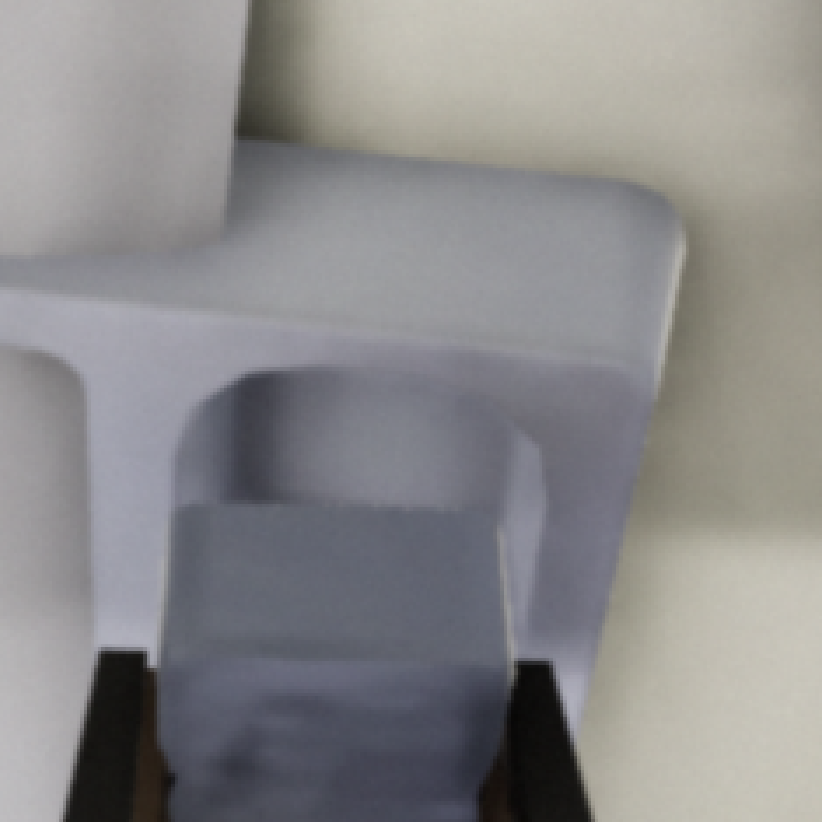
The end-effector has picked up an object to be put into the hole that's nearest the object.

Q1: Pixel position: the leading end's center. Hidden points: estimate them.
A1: [324, 614]

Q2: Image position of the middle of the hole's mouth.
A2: [355, 538]

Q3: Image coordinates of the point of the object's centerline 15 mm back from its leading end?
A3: [326, 757]

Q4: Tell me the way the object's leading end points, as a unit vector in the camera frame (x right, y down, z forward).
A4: [0.01, -0.74, 0.67]

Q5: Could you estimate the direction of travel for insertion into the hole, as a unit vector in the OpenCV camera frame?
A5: [0.14, -0.67, 0.73]

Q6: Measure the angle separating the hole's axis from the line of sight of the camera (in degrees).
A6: 44°

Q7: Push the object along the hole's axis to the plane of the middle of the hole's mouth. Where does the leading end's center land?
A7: [357, 413]

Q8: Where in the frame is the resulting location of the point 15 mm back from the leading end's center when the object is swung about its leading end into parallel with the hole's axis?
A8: [303, 745]

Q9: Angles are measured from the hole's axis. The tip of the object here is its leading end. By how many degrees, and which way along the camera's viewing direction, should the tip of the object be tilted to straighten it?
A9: 5° away from the camera

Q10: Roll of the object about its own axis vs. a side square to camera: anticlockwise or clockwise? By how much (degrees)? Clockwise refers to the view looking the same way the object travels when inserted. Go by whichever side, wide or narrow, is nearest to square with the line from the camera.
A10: clockwise, 4°

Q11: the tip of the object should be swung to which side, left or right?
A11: right

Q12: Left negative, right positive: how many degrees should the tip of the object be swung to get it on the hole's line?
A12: 8°

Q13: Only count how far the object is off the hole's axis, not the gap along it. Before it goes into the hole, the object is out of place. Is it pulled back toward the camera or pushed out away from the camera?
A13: Pulled back

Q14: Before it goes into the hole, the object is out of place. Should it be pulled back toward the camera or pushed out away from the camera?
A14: Pushed out
